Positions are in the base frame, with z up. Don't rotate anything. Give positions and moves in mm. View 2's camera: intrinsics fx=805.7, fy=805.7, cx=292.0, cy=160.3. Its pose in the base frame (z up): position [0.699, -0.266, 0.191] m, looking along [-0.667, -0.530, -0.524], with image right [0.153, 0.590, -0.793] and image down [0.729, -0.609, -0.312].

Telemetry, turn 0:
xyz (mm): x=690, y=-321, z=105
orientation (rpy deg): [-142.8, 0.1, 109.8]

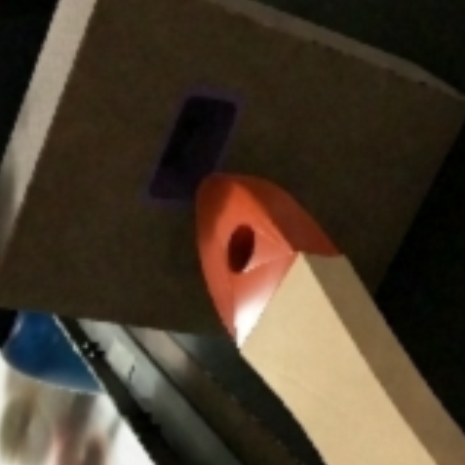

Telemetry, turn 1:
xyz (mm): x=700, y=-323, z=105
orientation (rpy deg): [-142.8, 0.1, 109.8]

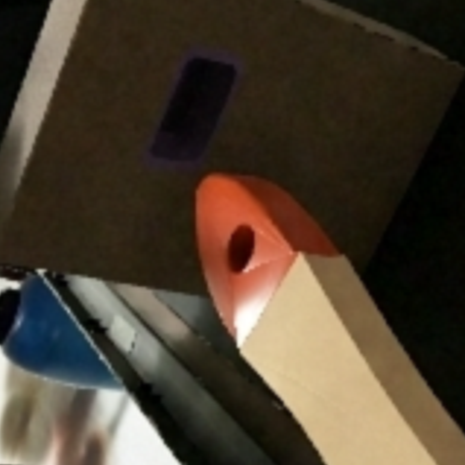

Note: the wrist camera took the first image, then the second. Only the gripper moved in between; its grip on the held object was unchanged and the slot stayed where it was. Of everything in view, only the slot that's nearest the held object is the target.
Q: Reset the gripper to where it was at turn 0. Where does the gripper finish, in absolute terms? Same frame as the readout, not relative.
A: x=690, y=-321, z=105

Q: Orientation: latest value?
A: [-142.8, 0.1, 109.8]
